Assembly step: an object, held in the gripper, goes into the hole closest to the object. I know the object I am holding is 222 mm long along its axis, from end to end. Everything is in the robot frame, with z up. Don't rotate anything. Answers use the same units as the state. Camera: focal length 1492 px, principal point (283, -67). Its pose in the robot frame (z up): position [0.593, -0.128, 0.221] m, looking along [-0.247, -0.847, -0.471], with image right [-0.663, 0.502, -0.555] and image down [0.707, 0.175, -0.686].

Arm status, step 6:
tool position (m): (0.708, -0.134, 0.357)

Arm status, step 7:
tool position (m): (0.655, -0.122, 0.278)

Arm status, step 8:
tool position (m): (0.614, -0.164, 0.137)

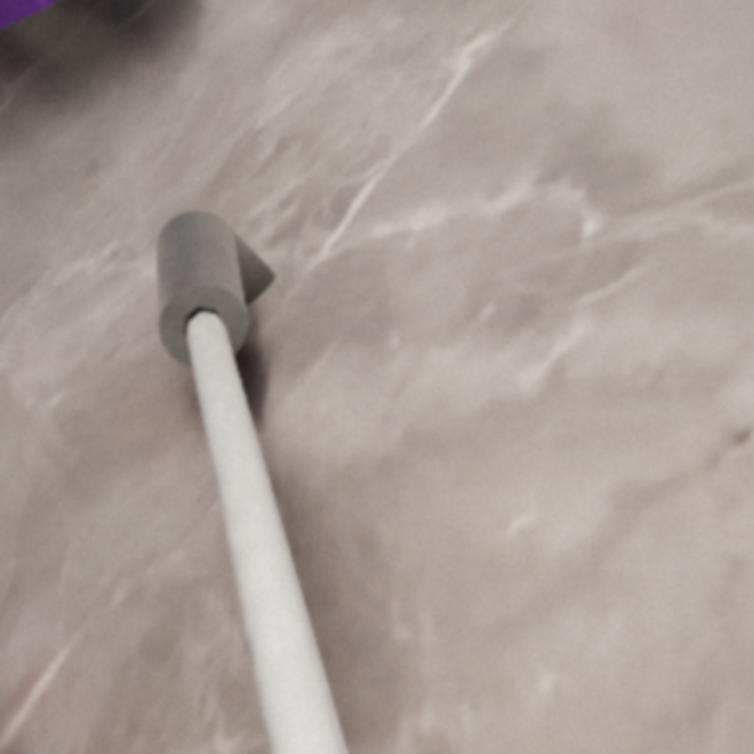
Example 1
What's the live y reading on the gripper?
-0.164 m

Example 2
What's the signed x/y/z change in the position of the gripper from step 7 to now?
(-0.041, -0.042, -0.141)
